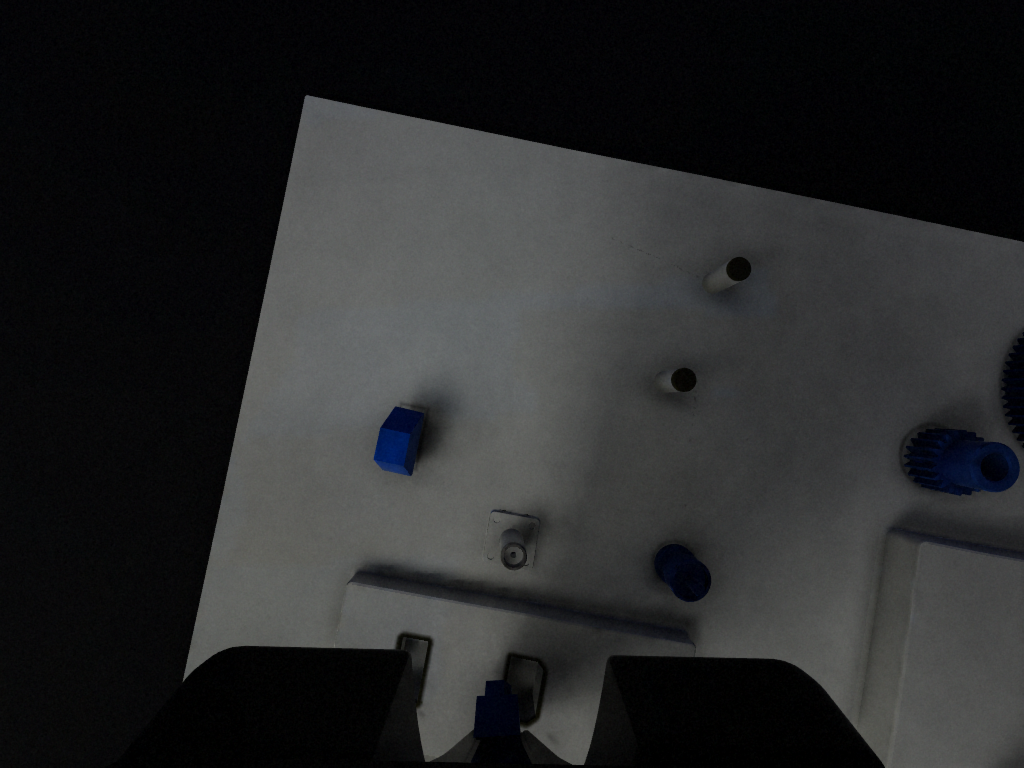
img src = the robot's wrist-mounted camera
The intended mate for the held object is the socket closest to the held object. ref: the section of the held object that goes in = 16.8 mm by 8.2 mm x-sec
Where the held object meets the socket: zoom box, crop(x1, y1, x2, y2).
crop(400, 618, 550, 768)
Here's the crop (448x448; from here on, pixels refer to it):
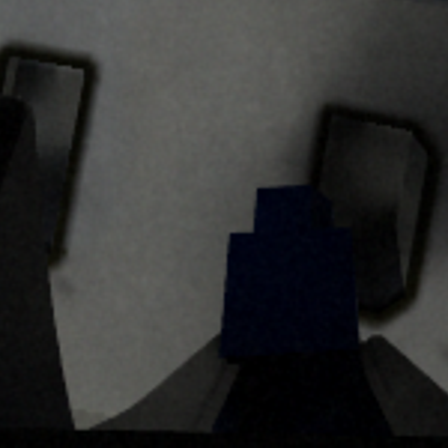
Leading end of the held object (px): [298, 265]
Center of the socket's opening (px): [366, 216]
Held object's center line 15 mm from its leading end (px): [296, 377]
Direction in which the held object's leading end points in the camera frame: [-0.02, 0.02, 1.00]
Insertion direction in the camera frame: [-0.02, 0.03, 1.00]
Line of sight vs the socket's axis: 32.8°
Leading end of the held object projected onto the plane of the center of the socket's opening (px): [298, 231]
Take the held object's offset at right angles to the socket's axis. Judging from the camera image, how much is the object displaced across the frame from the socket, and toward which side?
7 mm toward the left
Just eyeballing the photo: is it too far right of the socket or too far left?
It's too far left.
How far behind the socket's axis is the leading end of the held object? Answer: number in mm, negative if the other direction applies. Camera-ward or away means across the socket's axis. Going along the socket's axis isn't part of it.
1
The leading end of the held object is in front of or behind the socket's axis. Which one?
Behind
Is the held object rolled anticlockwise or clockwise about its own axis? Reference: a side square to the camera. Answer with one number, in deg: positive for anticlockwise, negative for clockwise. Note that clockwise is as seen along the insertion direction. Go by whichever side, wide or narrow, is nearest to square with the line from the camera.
4.4
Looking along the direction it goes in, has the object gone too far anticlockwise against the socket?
Yes
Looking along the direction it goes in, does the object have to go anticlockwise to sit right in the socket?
No
